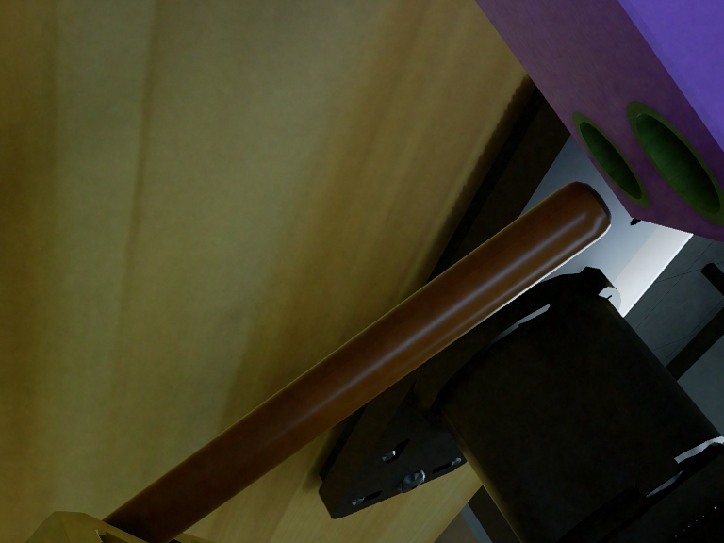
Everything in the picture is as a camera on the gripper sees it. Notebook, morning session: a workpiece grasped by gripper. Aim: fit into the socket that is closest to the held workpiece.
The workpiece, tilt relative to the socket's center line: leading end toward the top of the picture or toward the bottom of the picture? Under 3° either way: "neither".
neither
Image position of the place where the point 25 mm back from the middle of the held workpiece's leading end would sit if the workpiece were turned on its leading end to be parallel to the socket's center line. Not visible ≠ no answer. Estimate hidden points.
(423, 329)
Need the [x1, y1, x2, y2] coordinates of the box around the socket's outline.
[579, 121, 641, 199]
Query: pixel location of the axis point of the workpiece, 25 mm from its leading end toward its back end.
(421, 326)
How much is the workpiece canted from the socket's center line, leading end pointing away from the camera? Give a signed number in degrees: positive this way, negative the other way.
0
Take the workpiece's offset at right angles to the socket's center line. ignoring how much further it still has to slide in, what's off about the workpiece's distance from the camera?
it's too close
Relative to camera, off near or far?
Near
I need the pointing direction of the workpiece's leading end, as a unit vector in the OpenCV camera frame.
[0.80, -0.59, -0.11]
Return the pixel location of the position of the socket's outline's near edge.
(618, 153)
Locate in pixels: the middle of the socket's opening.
(610, 160)
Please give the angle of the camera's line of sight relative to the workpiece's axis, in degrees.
80°
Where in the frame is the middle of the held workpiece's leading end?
(600, 198)
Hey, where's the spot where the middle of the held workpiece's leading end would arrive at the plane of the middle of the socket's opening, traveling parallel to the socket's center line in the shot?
(634, 173)
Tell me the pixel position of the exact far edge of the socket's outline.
(602, 167)
